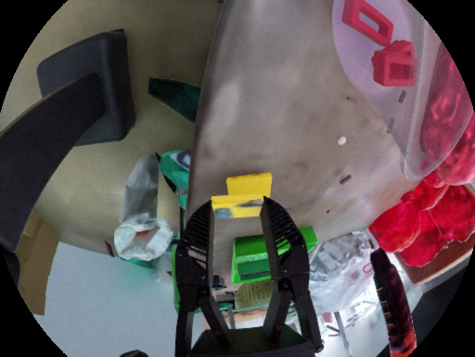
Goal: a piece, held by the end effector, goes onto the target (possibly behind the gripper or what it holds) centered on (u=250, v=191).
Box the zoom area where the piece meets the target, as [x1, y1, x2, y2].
[170, 90, 300, 220]
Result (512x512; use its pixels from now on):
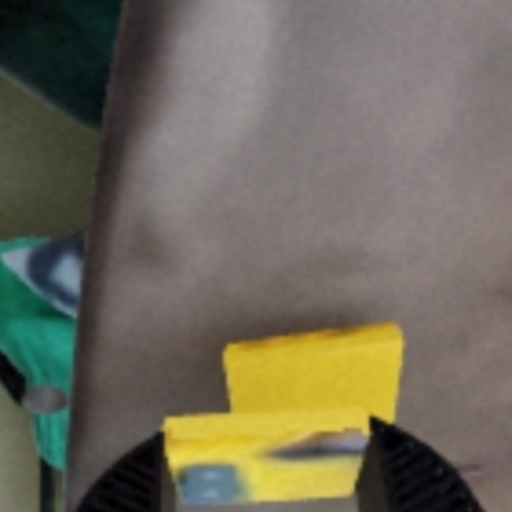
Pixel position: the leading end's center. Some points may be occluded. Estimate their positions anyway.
(265, 445)
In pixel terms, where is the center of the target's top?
(317, 400)
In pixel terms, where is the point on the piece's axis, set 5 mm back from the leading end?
(266, 467)
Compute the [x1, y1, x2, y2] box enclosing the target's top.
[224, 339, 406, 452]
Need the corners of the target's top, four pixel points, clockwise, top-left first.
(224, 365), (406, 339), (394, 428), (238, 452)
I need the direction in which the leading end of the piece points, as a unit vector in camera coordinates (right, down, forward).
[-0.06, -0.82, 0.57]
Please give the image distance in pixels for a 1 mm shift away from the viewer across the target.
2.7
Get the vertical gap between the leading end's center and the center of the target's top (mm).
13.8
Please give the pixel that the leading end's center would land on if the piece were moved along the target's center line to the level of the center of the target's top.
(257, 397)
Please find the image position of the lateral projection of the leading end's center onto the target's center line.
(328, 447)
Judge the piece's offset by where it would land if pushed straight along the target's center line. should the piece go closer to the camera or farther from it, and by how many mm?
farther from the camera, 5.5 mm
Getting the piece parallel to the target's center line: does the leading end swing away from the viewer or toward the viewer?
away
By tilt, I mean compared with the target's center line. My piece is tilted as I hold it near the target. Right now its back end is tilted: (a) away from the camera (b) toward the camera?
a
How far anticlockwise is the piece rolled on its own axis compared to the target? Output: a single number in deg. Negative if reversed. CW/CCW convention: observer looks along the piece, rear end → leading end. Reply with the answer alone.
-2
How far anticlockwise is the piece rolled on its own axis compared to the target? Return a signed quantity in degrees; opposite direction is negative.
-2
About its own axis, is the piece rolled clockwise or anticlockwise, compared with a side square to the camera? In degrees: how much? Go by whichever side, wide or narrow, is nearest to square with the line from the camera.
2 degrees clockwise
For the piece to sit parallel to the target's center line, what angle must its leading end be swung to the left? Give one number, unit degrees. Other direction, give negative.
6
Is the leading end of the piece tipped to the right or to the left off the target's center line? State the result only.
right
